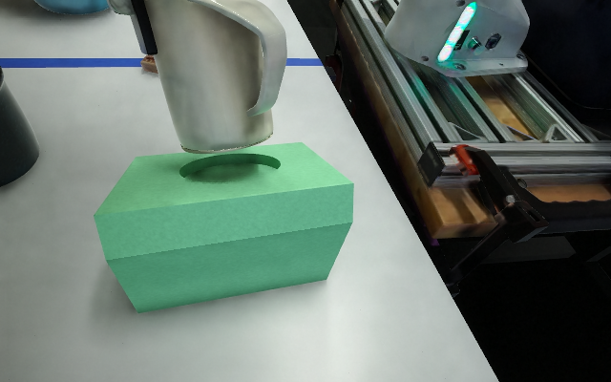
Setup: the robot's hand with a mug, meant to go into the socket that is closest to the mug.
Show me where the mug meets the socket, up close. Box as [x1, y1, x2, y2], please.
[50, 0, 330, 280]
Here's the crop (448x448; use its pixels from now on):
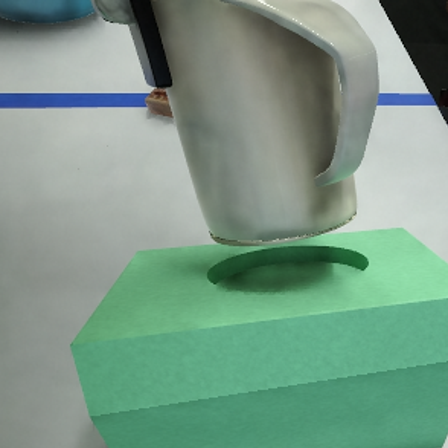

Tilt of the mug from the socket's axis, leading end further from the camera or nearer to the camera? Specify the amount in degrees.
further, 2 degrees

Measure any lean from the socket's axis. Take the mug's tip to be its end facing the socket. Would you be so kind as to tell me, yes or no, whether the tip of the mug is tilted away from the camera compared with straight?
Yes

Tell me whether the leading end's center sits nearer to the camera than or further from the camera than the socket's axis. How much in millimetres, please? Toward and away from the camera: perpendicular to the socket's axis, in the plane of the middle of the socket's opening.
Can't tell exactly from this view: somewhere between 2.0 mm further and 15.0 mm further. A closer look or another angle would help.

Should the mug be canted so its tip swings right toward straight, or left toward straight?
Left

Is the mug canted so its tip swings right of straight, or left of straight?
Right

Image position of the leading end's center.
(285, 222)

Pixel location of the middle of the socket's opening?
(289, 265)

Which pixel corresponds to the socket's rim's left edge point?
(206, 272)

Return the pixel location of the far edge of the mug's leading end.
(283, 206)

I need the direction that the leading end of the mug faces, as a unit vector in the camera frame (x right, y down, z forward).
[0.11, 0.90, 0.42]

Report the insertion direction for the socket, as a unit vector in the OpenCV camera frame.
[0.03, 0.93, 0.36]

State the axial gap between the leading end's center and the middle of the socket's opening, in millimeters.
21.3 mm

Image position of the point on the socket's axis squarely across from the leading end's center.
(285, 225)

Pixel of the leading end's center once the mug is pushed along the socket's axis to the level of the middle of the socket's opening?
(289, 261)
